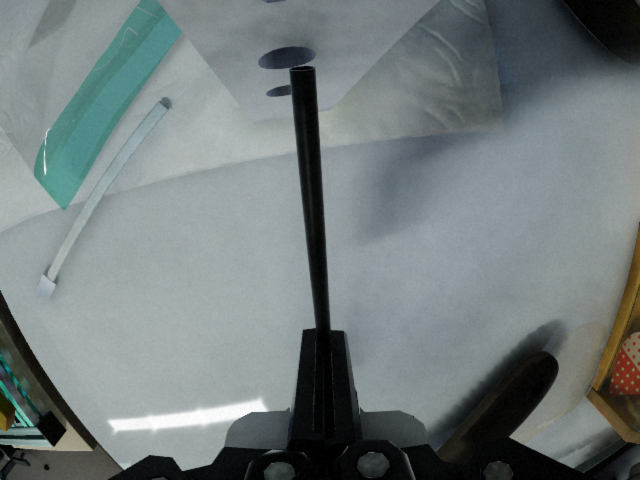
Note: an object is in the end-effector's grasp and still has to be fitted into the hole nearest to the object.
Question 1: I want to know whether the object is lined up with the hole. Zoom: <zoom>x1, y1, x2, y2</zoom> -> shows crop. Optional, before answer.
<zoom>180, 0, 490, 310</zoom>
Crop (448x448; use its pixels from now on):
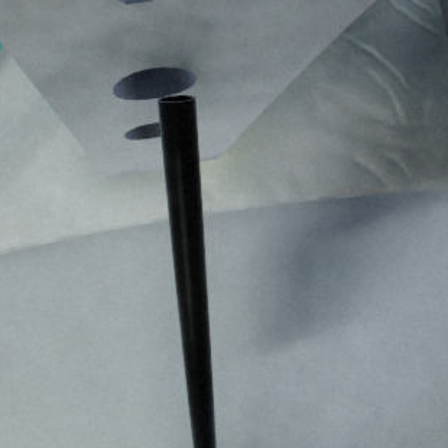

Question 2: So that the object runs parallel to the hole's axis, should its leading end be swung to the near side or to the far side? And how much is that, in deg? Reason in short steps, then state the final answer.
If it were straight, the object would be seen about 74° from end-on
It's seen about 98° from end-on
Its tail end leans 98 - 74 = 24° to the far side, so its leading end points to the near side
So: Far side, 24°

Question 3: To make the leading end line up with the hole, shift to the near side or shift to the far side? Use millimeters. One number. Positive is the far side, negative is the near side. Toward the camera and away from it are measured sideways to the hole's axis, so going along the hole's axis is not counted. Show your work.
Leading end at [176, 98], hole at [155, 84]
Gap along the axis ≈ 1.7 mm
Pushed straight in, it lands at [173, 82]
Its miss has a component of 1.0 px to the far side
Scale that way ≈ 3.16 px/mm
Offset = 1.0 / 3.16 = 0.3 mm
So: -0.3

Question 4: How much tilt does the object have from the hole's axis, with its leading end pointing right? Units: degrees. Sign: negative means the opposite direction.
+5

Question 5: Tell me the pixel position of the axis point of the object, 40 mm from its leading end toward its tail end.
[201, 403]

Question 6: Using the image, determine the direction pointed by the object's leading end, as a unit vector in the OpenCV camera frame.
[-0.06, -0.78, -0.63]

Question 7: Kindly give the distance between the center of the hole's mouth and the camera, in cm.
4.6 cm

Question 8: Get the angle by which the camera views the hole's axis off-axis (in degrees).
72°

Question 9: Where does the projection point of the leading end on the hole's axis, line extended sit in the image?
[158, 100]
